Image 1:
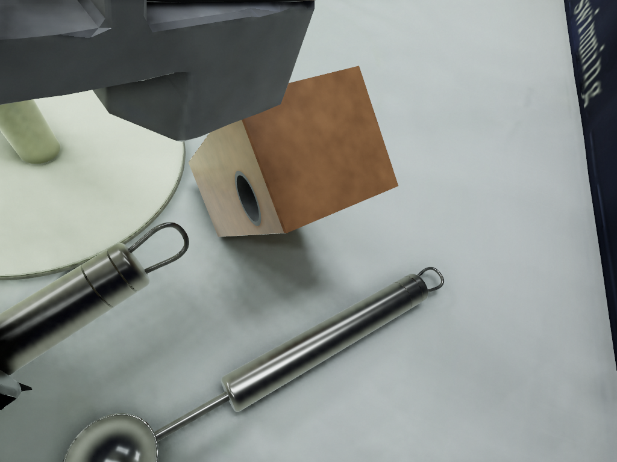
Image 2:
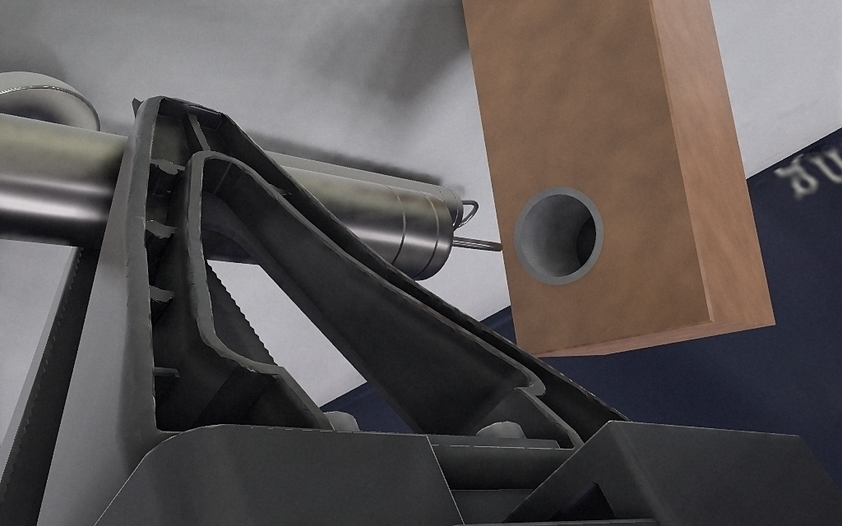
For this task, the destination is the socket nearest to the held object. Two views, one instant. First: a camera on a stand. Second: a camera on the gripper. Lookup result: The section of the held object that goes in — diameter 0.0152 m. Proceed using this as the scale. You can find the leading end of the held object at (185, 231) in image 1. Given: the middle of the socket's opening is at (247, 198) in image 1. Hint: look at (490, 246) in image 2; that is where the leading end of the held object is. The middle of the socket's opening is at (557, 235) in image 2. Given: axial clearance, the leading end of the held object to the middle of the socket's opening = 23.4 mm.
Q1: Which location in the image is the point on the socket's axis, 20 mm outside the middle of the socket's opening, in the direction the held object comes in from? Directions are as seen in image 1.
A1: (190, 219)

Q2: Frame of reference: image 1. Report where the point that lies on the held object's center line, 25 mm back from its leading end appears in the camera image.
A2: (110, 278)

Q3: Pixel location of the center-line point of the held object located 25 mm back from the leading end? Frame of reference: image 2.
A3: (389, 231)

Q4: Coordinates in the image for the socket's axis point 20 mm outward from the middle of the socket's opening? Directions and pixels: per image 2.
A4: (510, 226)

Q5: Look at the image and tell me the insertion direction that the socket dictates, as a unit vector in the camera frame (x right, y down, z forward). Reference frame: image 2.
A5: [0.55, 0.06, 0.83]

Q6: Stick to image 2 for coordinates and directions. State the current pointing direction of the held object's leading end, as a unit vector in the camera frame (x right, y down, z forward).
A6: [0.72, 0.09, 0.69]

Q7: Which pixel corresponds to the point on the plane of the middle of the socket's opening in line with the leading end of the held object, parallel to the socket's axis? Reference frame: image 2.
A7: (547, 255)

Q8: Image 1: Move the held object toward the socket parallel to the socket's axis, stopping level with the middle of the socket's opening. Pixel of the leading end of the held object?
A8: (253, 206)

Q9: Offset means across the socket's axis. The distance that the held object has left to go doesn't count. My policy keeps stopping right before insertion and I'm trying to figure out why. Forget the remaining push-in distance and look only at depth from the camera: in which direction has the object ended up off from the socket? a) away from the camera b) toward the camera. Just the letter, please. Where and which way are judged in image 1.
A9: b

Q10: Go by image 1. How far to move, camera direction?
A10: 3 mm away from the camera.

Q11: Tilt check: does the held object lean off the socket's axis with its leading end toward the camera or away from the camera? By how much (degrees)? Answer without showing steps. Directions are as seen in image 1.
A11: 4 degrees toward

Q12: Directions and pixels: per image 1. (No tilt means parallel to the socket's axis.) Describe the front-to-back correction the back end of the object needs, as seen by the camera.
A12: Leaning toward the camera

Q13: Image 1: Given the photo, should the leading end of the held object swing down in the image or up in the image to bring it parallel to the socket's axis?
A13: Down

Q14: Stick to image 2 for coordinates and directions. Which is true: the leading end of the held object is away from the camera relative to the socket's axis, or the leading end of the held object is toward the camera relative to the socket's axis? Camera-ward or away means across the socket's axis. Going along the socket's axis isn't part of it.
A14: Away

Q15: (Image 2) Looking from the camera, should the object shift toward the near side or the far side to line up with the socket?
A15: Near side
